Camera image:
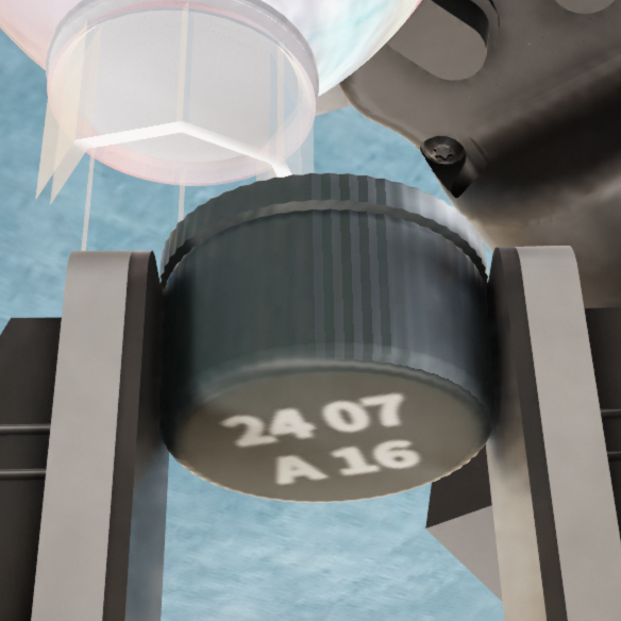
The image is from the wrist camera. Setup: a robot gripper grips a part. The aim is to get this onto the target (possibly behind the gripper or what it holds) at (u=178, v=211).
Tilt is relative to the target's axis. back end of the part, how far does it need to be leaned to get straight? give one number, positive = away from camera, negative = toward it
-3°
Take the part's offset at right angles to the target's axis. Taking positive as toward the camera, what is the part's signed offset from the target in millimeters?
-2 mm
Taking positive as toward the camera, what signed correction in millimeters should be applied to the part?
+2 mm
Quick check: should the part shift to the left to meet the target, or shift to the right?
It should shift to the left.
